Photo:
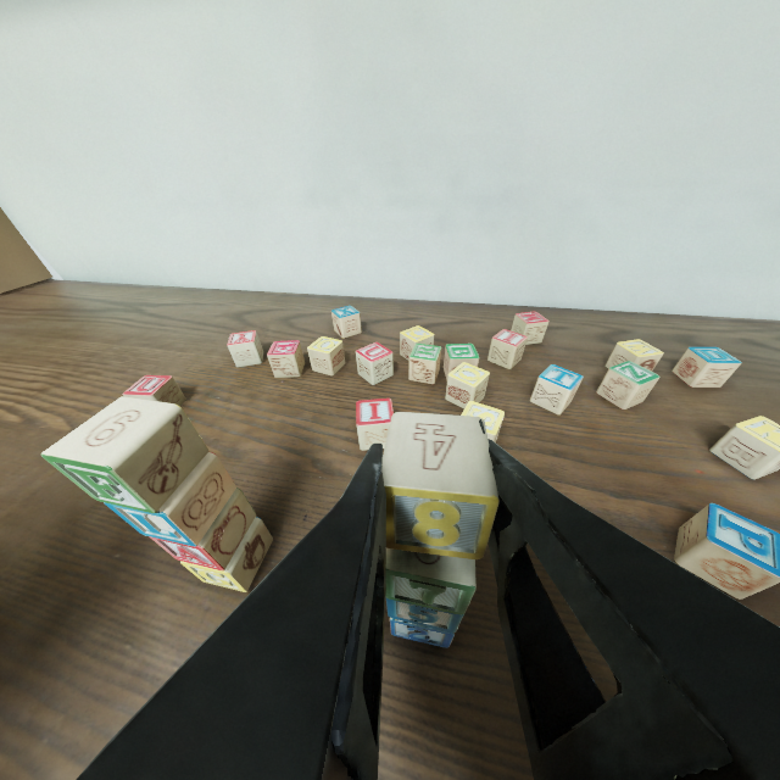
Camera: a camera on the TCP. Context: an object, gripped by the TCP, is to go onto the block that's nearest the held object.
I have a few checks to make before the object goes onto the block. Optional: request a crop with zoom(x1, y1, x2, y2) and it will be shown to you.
zoom(330, 440, 540, 650)
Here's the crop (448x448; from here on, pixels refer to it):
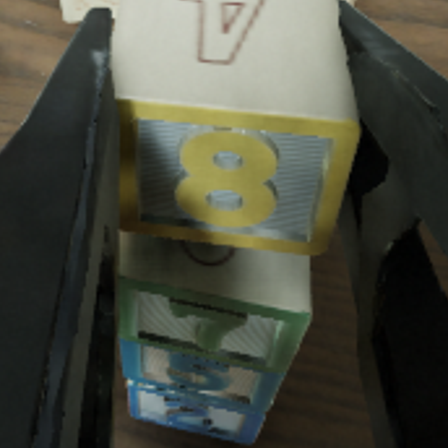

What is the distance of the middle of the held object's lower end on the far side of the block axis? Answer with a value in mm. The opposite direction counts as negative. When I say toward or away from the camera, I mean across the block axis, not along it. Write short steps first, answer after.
Leading end at [218, 149], block at [217, 192]
Gap along the axis ≈ 9.3 mm
Pushed straight on, it lands at [214, 178]
Its miss has a component of 13.7 px further from the camera
Scale that way ≈ 5.87 px/mm
Offset = 13.7 / 5.87 = 2.3 mm
=> 2.3

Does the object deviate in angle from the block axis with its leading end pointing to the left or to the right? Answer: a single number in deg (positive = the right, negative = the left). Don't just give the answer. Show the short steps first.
Leading end at [218, 149]
30 mm back along its center line: [227, 14]
If it were straight, that would be at [233, 29]
The difference has a component of 7.5 px to the left
At about 7.83 px/mm, that's 7.5 / 7.83 = 1.0 mm
Its top leans asin(1.0 / 30) = 2° that way, so its leading end points to the right
=> 2

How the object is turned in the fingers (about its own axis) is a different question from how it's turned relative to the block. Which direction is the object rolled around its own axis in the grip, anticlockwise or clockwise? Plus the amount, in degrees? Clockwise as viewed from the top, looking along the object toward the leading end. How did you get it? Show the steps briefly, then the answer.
Across its leading end, its midline runs from [126, 139] to [313, 160]
Square in the fingers, that would run from [125, 151] to [311, 148]
So it's rolled about 8° clockwise
=> 8° clockwise

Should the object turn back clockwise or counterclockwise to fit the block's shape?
clockwise

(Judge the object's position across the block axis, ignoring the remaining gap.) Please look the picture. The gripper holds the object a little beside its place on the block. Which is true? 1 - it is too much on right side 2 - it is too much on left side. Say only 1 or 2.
2

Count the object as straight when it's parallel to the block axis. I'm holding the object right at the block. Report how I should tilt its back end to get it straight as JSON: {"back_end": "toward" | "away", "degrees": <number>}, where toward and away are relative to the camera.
{"back_end": "toward", "degrees": 5}

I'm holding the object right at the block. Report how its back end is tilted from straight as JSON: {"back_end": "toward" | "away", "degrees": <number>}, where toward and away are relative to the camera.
{"back_end": "away", "degrees": 5}
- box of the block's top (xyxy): [111, 98, 311, 316]
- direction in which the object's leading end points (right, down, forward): [0.04, 0.83, 0.56]
